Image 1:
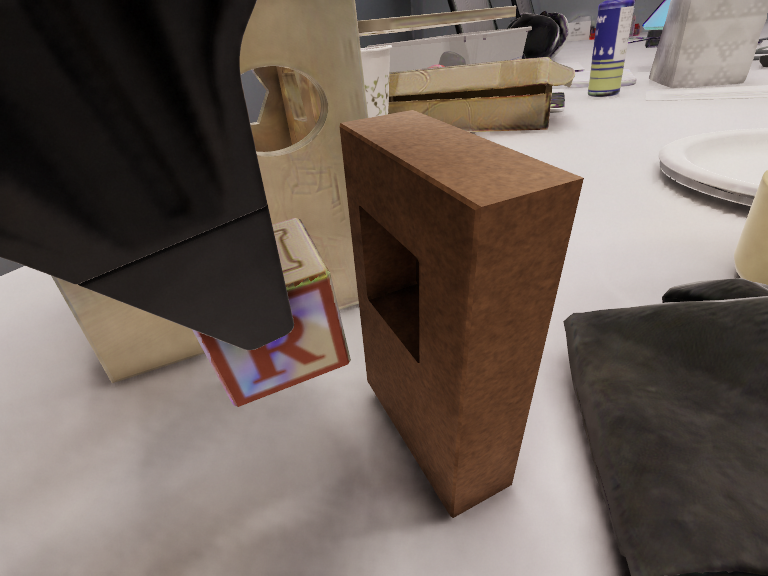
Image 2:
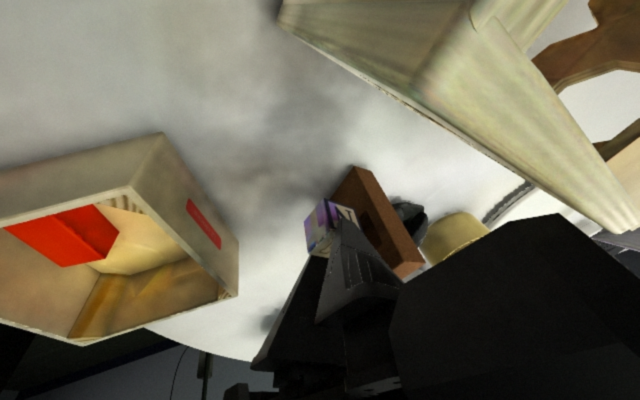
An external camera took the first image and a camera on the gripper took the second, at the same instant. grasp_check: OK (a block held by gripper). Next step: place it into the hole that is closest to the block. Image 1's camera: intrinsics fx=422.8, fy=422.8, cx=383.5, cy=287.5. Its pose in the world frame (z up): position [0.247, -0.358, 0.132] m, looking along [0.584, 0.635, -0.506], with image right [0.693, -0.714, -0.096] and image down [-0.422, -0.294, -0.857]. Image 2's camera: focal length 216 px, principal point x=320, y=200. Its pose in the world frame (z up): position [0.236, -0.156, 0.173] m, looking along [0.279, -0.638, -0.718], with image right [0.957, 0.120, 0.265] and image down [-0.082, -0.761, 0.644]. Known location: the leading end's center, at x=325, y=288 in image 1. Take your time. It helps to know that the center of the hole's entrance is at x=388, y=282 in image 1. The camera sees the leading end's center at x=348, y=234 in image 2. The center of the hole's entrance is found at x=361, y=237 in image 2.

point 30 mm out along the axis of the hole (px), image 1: x=278, y=318
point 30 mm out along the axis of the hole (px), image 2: x=330, y=233
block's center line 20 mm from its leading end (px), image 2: x=327, y=228
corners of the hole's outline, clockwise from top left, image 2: x=366, y=209, x=382, y=243, x=356, y=266, x=344, y=233
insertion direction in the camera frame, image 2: [0.86, 0.18, 0.48]
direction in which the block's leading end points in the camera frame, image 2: [0.84, 0.28, 0.47]
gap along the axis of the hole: 1.6 cm
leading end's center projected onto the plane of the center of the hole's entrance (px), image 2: x=364, y=236
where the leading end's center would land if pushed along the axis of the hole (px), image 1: x=381, y=270
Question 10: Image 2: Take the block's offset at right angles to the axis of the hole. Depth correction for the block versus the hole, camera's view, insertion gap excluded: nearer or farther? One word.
farther
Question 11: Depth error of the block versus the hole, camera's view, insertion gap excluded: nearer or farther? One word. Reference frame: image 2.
nearer
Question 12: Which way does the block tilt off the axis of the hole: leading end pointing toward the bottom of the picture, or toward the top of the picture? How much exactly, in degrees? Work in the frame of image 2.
5.9° down
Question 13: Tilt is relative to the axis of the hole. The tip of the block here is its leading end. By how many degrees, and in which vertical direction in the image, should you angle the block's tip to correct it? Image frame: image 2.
5.9° up
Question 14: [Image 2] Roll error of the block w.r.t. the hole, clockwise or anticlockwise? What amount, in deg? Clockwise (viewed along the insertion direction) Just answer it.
0.4° clockwise
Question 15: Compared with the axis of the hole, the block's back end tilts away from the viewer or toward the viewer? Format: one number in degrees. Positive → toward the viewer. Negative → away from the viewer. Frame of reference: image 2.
0.5
